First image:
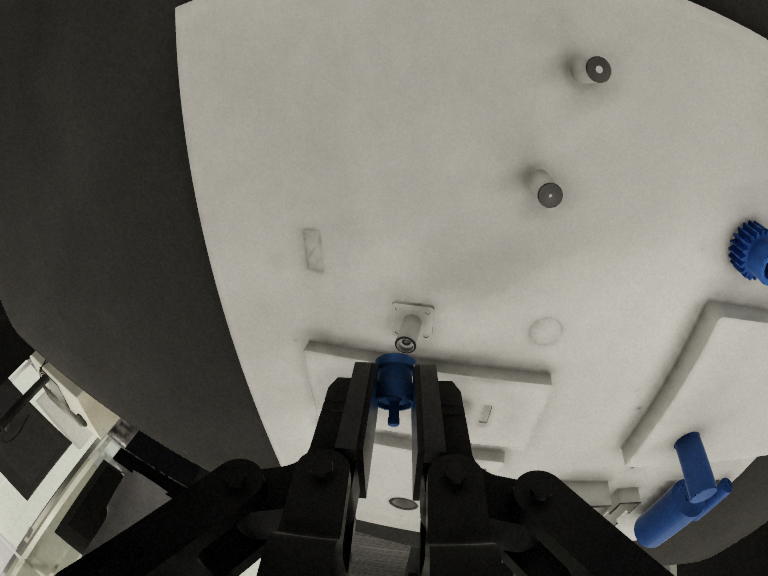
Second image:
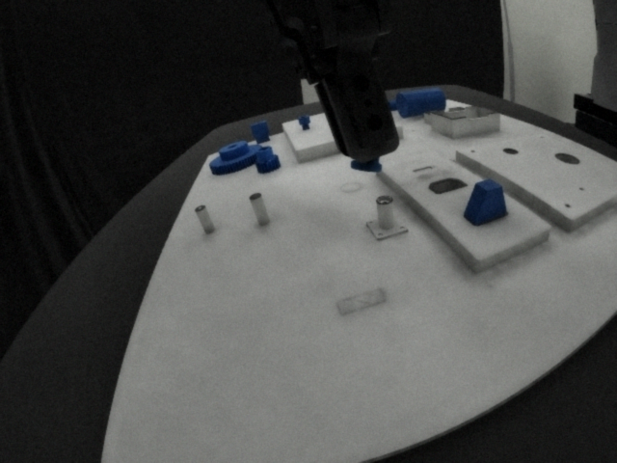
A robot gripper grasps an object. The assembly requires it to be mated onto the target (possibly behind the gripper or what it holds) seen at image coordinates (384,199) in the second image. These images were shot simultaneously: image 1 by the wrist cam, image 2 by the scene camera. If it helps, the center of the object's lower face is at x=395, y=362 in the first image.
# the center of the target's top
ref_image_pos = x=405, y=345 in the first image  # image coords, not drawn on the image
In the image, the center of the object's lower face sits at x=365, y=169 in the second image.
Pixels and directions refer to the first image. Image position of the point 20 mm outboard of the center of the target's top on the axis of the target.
x=394, y=382
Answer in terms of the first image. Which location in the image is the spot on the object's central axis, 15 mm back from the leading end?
x=394, y=403
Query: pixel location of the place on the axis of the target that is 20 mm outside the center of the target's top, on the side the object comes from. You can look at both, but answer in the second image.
x=380, y=161
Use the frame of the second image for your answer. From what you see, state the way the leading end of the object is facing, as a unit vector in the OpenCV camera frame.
[-0.07, 0.93, 0.35]
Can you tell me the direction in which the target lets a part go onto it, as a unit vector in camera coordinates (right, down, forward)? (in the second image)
[0.22, 0.81, 0.54]
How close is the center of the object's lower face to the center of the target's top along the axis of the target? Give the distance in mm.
18 mm
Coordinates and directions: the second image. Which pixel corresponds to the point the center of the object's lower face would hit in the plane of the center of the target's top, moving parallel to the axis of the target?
x=370, y=203
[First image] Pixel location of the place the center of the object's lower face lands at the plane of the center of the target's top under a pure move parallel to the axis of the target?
x=405, y=330
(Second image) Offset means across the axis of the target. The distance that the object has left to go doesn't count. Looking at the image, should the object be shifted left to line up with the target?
No
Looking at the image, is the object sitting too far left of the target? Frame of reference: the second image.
Yes
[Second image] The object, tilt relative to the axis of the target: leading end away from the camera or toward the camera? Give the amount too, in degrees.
16° toward
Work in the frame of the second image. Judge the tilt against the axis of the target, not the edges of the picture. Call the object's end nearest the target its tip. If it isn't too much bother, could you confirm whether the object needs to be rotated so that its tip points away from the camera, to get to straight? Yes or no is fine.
Yes
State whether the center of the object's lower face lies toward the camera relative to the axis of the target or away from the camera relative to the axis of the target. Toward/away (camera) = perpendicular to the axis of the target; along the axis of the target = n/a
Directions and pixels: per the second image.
toward
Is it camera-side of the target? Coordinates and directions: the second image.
Yes.
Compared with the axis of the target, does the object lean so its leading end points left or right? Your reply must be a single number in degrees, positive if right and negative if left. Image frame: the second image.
-14
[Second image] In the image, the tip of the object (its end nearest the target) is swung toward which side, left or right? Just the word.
left
